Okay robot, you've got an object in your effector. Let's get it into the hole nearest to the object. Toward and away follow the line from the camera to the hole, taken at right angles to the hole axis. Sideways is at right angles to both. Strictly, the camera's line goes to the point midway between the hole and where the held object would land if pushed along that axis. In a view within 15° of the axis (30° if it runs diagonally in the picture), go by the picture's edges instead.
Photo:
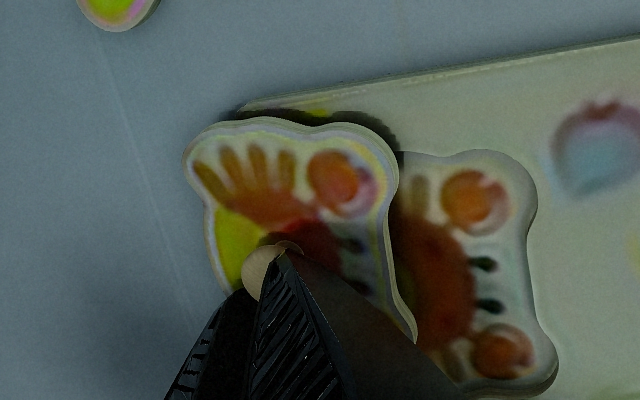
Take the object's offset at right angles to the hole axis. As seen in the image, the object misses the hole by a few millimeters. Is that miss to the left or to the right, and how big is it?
To the left, 27.6 mm
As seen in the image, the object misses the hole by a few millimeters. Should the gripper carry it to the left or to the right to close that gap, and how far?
To the right, 27.6 mm
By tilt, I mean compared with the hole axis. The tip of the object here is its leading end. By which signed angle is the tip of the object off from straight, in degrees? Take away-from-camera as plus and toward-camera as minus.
-6°
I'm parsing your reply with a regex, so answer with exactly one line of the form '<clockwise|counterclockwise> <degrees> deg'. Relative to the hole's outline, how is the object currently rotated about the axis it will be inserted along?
clockwise 5 deg
